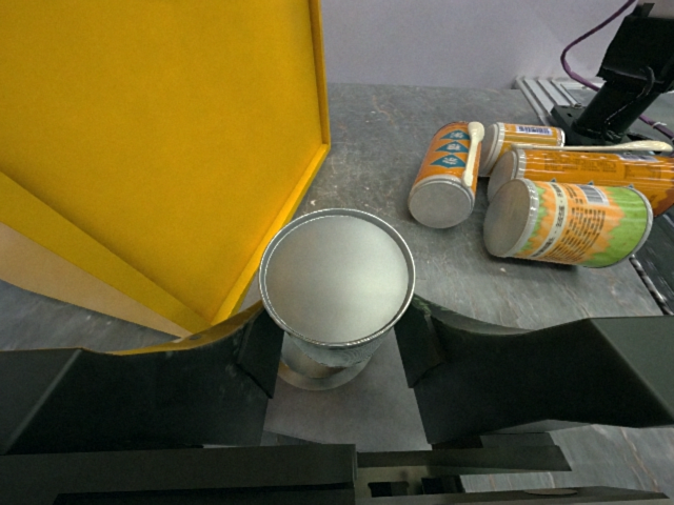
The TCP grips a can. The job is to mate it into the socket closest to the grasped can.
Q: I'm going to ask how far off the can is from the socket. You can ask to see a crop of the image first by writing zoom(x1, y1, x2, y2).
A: zoom(230, 170, 470, 410)
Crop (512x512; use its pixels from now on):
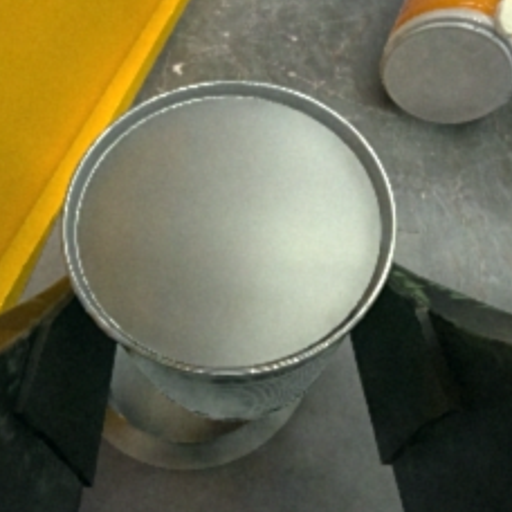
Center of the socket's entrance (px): (192,326)
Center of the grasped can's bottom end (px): (232,303)
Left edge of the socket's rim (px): (90,348)
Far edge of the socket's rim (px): (179,240)
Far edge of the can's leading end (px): (214,214)
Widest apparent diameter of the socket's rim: 210 px
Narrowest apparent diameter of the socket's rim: 197 px
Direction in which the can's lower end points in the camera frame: [0.02, 0.55, 0.83]
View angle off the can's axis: 18°
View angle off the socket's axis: 21°
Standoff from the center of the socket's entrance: 19 mm
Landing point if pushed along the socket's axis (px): (234,325)
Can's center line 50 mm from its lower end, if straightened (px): (225,218)
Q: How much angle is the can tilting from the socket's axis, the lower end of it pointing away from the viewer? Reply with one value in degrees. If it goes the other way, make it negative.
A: 5
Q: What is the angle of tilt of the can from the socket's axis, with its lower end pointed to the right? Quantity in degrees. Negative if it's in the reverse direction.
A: 0
